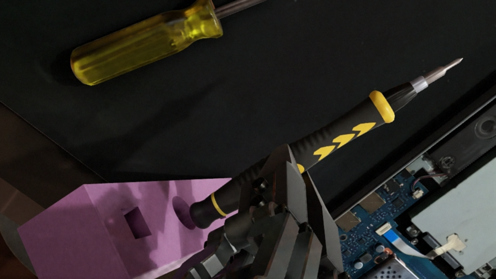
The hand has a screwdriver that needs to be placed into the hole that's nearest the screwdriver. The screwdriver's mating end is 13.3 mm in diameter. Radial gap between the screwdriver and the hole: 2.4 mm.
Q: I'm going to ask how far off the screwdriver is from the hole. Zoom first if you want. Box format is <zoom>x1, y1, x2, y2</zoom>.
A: <zoom>150, 179, 250, 279</zoom>
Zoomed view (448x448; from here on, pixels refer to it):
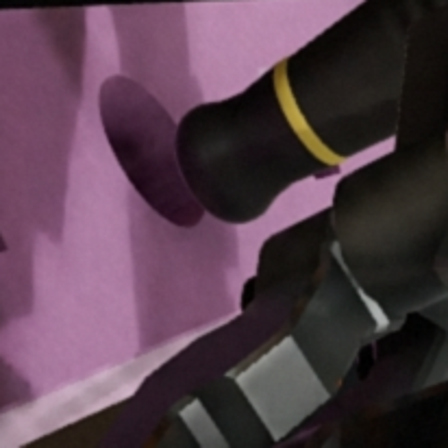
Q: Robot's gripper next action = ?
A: Shift the screwdriver 5.0 mm toward the top of the picture and 4.5 mm further from the camera. Then push it straight in.
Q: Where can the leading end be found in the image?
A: (201, 177)
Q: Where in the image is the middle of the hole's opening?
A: (153, 150)
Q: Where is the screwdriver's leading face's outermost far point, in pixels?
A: (220, 164)
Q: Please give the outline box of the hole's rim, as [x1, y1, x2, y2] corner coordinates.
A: [98, 74, 205, 227]
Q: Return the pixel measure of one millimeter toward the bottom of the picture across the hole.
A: 9.5
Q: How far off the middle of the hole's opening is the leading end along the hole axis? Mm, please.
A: 5.0 mm
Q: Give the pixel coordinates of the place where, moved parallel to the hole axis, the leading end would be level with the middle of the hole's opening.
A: (162, 200)
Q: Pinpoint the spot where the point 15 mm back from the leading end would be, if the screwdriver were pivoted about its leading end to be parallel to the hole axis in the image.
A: (320, 105)
